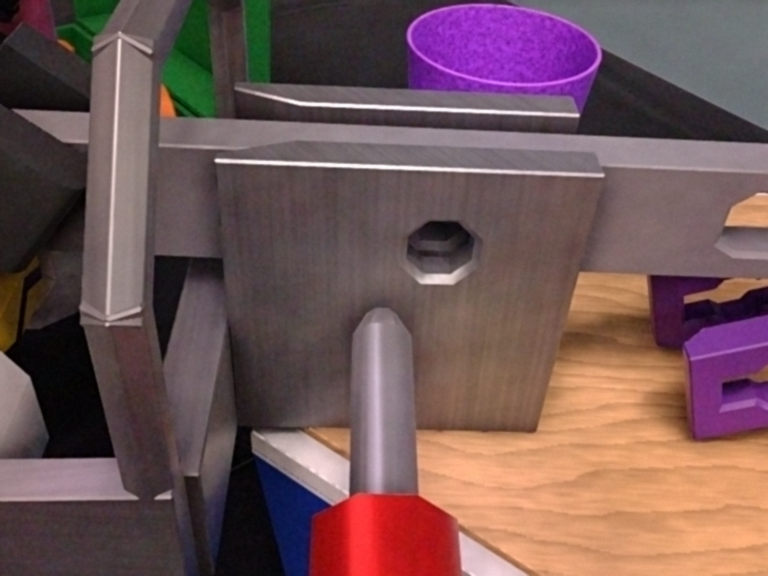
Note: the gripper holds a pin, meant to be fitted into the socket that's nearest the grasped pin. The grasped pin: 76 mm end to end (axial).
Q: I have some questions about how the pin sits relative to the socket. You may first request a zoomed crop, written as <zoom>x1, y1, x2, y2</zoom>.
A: <zoom>230, 160, 540, 470</zoom>
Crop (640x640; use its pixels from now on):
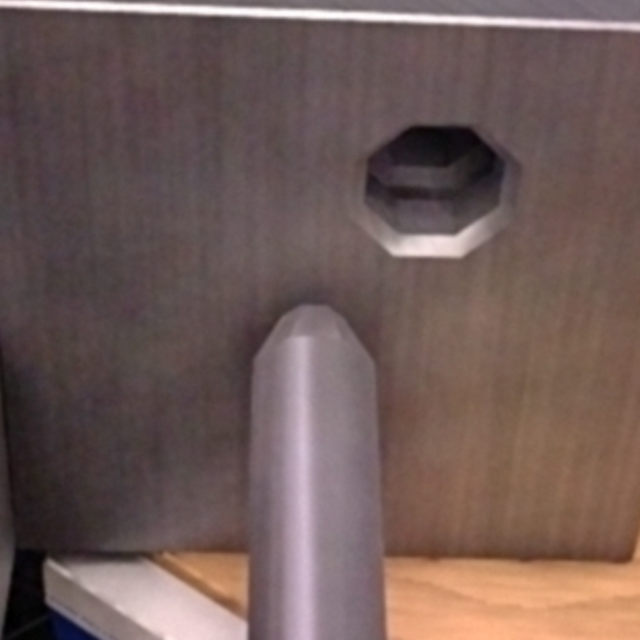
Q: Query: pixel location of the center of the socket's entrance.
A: (436,190)
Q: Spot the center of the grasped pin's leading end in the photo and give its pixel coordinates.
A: (312,323)
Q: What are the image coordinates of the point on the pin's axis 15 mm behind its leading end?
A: (314,497)
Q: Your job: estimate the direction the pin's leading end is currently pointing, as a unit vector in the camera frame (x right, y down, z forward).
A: [-0.01, -0.70, 0.71]
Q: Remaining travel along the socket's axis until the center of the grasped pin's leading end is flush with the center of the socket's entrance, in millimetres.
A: 3 mm
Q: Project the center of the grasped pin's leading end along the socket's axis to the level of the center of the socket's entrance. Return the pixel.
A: (311,295)
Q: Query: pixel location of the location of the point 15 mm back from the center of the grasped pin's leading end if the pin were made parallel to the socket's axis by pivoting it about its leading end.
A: (314,486)
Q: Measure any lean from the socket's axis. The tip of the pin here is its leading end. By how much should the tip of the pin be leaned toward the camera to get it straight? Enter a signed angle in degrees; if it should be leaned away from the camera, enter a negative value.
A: -4°
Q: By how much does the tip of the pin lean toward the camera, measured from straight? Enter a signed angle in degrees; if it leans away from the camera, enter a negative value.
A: 4°
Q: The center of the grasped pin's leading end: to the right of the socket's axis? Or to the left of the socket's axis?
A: left
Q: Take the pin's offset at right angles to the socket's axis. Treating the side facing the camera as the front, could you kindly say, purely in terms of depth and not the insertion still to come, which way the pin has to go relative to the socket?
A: Toward the front
